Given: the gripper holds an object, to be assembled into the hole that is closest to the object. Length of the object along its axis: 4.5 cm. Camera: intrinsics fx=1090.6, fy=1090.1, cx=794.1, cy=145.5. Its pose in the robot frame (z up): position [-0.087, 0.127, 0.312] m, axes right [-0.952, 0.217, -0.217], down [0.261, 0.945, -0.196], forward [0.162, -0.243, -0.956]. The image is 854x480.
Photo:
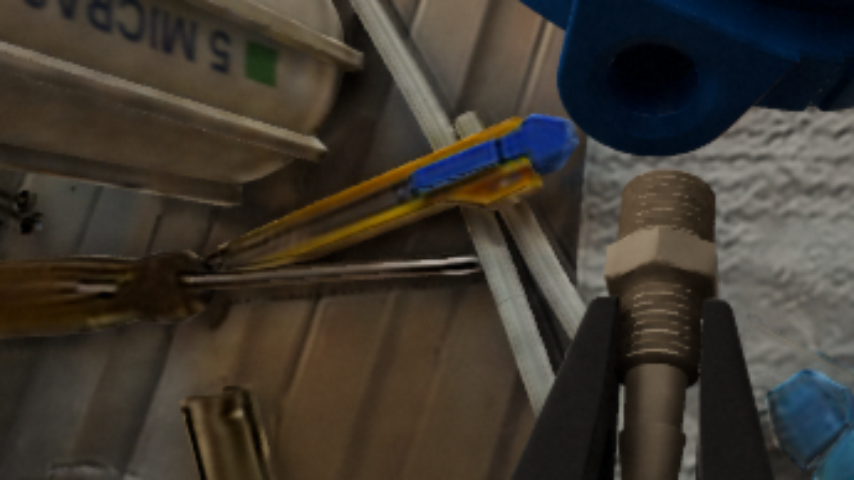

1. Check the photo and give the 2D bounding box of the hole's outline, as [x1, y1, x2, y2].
[593, 41, 711, 133]
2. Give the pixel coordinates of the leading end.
(669, 196)
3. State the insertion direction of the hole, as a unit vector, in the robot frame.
[0.00, -0.81, -0.58]
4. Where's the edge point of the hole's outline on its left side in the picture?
(593, 84)
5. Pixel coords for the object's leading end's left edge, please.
(621, 192)
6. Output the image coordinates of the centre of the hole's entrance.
(652, 88)
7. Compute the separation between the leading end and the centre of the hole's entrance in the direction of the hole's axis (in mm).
14.5
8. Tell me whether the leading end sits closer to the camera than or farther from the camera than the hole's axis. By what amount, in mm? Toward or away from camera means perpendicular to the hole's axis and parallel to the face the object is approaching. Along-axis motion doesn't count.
7.9 mm farther
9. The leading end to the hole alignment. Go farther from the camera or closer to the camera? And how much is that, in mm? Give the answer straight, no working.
7.9 mm closer
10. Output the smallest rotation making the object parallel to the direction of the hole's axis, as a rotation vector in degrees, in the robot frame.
[7, -2, 3]
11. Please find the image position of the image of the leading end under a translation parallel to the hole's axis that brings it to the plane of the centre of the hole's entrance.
(672, 130)
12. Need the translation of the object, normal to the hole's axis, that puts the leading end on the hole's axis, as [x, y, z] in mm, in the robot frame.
[-0.3, -4.9, 6.9]
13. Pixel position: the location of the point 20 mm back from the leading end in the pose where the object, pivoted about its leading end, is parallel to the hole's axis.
(663, 303)
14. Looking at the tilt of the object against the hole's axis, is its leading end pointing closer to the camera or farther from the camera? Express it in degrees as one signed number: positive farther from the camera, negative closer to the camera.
-7.8
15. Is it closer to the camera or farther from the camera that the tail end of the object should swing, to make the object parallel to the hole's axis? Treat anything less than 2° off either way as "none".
Closer
